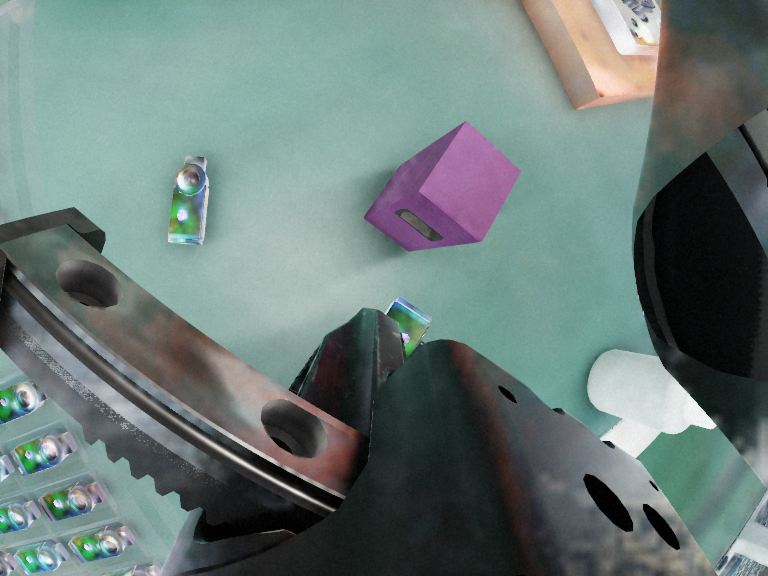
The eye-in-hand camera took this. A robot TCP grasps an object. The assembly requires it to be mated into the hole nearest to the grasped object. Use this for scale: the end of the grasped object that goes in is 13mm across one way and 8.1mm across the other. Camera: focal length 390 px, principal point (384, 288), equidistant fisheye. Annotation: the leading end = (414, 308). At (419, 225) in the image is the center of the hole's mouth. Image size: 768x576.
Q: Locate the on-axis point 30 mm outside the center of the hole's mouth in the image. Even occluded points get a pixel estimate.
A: (368, 303)
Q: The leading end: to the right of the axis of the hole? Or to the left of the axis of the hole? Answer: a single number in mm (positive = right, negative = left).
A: 12
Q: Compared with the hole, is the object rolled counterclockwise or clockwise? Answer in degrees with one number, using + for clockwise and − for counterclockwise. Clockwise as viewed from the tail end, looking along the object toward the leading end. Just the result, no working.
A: -17
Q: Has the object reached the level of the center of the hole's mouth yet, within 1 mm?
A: No
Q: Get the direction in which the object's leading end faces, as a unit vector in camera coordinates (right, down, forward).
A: [0.54, -0.83, 0.15]
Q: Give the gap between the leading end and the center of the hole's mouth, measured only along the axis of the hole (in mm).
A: 24 mm
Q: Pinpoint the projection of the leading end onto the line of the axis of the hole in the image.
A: (378, 288)
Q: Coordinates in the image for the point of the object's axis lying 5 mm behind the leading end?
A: (405, 322)
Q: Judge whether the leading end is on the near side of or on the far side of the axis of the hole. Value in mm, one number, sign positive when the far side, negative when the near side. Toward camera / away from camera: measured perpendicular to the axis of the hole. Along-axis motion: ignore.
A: -4
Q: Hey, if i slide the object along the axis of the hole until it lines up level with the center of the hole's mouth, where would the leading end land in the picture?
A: (454, 243)
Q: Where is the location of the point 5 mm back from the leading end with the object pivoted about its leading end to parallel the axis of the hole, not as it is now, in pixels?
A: (405, 322)
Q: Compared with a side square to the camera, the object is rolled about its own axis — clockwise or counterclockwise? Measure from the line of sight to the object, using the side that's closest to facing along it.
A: Clockwise
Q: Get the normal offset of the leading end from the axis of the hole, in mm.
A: 13 mm
